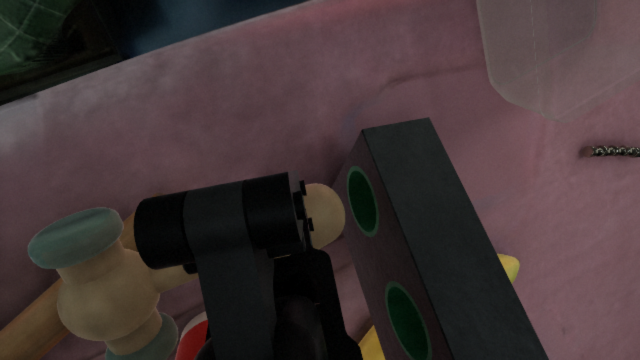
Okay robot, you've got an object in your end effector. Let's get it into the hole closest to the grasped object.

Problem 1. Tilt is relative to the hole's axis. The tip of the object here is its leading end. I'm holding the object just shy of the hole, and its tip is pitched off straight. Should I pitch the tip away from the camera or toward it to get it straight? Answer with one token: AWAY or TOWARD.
TOWARD
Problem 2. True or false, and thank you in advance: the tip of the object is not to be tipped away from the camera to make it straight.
True
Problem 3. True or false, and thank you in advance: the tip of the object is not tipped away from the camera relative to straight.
False
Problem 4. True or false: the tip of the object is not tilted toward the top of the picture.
False
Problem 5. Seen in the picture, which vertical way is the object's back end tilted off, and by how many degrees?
Down, 7.1°
